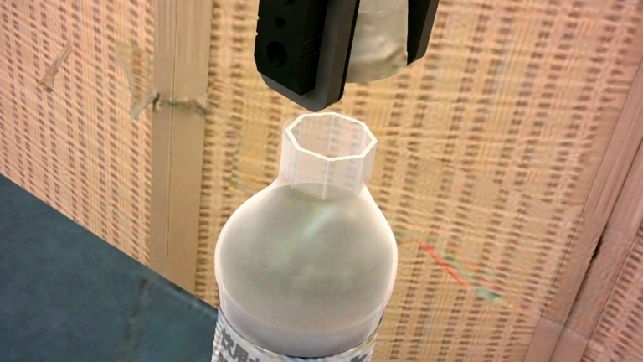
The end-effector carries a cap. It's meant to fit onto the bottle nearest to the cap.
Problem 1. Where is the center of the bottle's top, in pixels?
(331, 135)
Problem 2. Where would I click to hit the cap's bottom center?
(346, 59)
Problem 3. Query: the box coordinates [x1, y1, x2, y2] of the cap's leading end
[286, 39, 407, 83]
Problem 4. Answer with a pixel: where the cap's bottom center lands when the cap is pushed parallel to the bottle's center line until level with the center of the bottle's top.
(335, 139)
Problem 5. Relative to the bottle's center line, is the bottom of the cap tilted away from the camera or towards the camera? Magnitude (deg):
5° towards
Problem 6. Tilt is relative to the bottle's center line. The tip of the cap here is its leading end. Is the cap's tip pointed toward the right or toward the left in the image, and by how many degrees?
Toward the right, 7°
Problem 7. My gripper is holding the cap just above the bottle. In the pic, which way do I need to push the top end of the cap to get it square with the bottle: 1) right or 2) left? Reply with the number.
1
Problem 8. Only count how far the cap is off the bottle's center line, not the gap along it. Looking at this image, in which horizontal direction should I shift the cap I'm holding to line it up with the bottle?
To the left.
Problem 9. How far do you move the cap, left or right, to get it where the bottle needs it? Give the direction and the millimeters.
1.2 mm left
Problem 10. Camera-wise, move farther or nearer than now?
Farther
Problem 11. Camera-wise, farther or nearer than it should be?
Nearer
